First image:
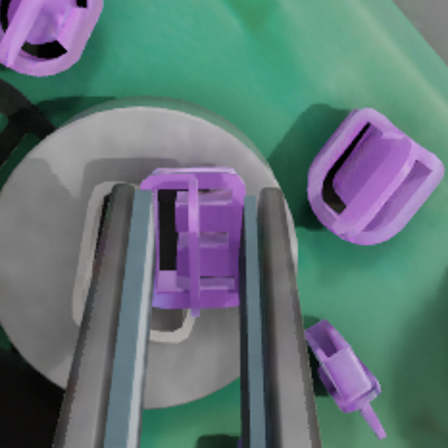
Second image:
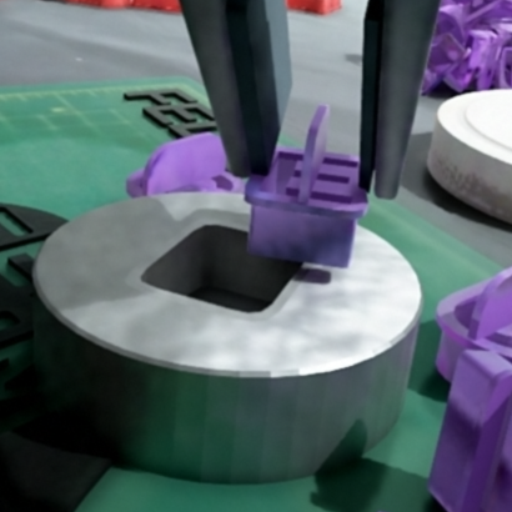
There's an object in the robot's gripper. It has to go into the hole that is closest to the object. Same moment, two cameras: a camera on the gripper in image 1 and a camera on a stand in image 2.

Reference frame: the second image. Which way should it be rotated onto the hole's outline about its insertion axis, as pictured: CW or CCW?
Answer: CW
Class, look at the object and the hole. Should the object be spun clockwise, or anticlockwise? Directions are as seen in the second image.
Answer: clockwise
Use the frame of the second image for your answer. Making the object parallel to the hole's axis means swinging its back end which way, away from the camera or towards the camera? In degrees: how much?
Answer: Away, 1 degree
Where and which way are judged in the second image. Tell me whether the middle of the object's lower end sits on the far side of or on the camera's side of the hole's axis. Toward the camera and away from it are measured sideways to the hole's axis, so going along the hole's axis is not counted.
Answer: Far side
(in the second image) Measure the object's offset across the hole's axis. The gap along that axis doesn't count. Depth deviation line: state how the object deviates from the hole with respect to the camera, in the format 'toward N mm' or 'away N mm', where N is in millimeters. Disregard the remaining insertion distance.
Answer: away 8 mm
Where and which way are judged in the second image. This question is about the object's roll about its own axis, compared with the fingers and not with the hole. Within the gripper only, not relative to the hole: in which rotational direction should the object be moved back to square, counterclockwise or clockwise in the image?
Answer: Clockwise
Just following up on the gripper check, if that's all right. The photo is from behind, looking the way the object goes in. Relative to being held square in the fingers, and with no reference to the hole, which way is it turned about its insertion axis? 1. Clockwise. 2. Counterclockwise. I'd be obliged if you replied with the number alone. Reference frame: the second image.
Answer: 2
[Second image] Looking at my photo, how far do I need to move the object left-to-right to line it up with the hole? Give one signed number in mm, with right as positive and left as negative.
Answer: -13 mm
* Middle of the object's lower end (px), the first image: (195, 222)
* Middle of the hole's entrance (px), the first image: (142, 263)
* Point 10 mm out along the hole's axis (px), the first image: (138, 281)
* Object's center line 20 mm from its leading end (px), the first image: (194, 258)
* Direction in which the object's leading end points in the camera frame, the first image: [-0.01, -0.13, 0.99]
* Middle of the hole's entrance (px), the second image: (230, 264)
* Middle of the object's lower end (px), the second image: (306, 233)
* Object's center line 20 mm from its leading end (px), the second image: (317, 131)
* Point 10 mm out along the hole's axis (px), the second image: (234, 213)
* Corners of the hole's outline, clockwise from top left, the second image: (131, 280), (205, 220), (318, 249), (260, 317)
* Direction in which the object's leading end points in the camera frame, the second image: [-0.07, 0.90, 0.42]
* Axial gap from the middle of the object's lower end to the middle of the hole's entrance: 4 mm
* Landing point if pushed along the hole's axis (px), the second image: (304, 251)
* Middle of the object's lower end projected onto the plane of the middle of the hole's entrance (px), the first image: (195, 217)
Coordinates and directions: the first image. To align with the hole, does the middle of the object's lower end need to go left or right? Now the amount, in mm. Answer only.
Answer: Left, 10 mm
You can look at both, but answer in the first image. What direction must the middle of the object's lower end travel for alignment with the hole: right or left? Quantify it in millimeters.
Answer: Left, 10 mm
